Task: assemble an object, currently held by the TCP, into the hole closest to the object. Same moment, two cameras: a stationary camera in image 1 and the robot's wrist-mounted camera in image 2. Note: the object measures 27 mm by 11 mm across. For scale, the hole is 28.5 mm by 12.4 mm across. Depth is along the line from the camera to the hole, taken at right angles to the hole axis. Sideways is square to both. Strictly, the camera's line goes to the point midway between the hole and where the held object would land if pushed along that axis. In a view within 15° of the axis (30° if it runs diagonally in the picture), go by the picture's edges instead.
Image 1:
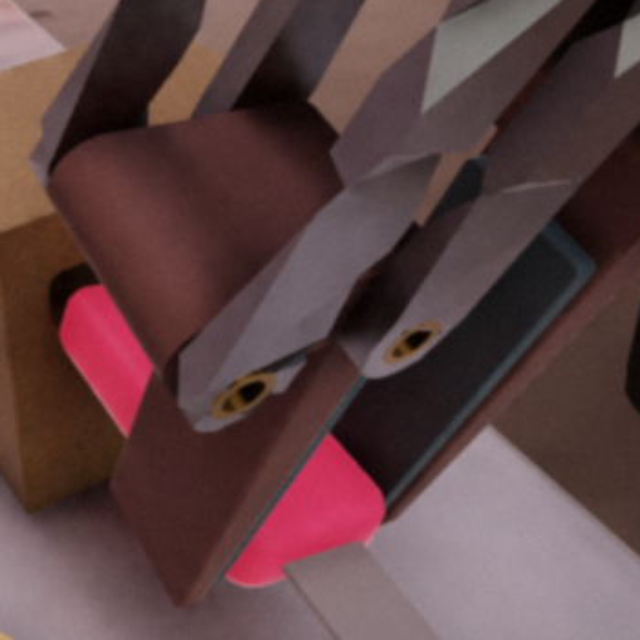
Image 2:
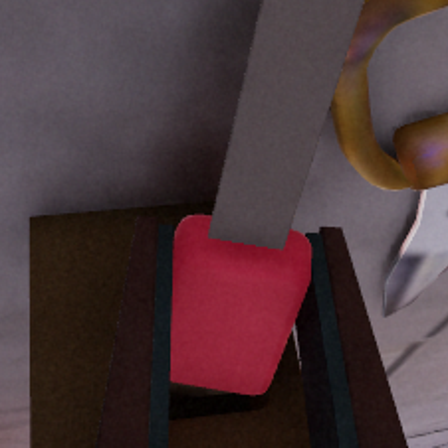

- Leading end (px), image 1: [119, 299]
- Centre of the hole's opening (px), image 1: [120, 277]
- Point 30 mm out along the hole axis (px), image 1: [222, 374]
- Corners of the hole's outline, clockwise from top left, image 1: [47, 276], [187, 221], [187, 277], [52, 333]
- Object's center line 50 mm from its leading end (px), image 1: [287, 511]
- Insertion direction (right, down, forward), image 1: [-0.47, -0.50, 0.72]
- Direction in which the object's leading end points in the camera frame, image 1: [-0.44, -0.60, 0.67]
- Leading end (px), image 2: [212, 370]
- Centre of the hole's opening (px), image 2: [208, 388]
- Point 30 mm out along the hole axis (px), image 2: [219, 346]
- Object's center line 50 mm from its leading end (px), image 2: [239, 262]
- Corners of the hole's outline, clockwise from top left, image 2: [146, 367], [262, 355], [271, 408], [151, 422]
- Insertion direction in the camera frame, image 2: [-0.05, 0.62, 0.78]
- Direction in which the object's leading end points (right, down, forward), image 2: [-0.08, 0.70, 0.71]
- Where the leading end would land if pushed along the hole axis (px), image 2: [211, 371]
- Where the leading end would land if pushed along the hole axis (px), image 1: [115, 295]
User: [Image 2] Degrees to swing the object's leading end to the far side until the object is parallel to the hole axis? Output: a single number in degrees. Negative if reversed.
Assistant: 6.7
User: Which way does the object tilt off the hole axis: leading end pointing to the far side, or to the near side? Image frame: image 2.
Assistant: Near side
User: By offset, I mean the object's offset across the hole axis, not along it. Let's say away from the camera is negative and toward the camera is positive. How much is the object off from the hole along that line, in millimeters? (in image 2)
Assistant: -4 mm
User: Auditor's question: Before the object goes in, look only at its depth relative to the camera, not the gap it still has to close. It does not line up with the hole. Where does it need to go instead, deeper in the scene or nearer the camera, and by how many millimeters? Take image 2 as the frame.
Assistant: Nearer the camera, 4 mm
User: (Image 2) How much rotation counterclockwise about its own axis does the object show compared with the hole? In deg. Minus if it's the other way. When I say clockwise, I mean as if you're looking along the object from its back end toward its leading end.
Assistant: -15.3
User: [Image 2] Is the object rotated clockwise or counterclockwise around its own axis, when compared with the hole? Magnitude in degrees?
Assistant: Clockwise, 15.3 deg
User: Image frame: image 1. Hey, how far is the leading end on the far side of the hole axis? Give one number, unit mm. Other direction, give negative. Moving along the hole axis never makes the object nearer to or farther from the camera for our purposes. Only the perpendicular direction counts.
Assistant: 2
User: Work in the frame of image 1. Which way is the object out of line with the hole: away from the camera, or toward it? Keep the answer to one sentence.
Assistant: It is out of line away from the camera.
